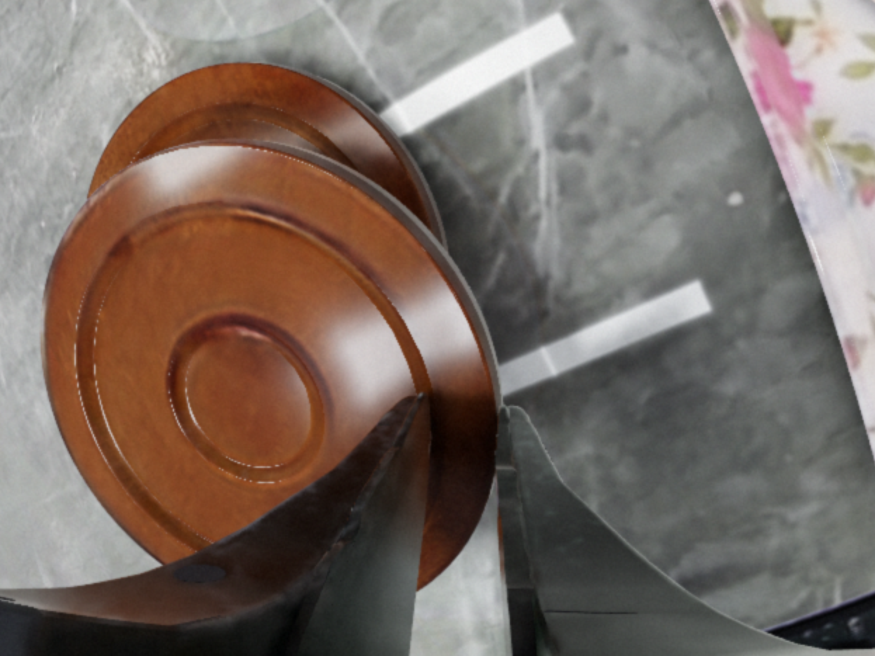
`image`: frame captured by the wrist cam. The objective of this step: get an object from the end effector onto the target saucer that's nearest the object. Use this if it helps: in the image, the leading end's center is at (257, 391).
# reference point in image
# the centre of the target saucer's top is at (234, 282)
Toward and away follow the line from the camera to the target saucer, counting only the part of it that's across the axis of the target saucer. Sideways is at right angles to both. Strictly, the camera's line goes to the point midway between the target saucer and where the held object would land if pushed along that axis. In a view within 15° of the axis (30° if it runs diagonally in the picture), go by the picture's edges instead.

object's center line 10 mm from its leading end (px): (237, 410)
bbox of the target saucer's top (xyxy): [80, 62, 440, 478]
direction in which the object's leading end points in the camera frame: [0.13, -0.32, 0.94]
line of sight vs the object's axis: 36.4°
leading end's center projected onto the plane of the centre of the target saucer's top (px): (305, 357)
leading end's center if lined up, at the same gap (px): (179, 306)
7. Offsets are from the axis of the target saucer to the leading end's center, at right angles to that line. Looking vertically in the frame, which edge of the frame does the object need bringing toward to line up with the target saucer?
The top edge
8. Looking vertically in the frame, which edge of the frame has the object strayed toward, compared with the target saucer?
The bottom edge
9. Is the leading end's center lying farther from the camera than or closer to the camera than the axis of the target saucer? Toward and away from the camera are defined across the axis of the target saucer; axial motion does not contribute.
closer
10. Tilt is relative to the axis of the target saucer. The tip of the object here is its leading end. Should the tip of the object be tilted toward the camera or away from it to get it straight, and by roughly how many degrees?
Toward the camera, 2.0°
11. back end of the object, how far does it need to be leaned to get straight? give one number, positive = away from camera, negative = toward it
+2.0°
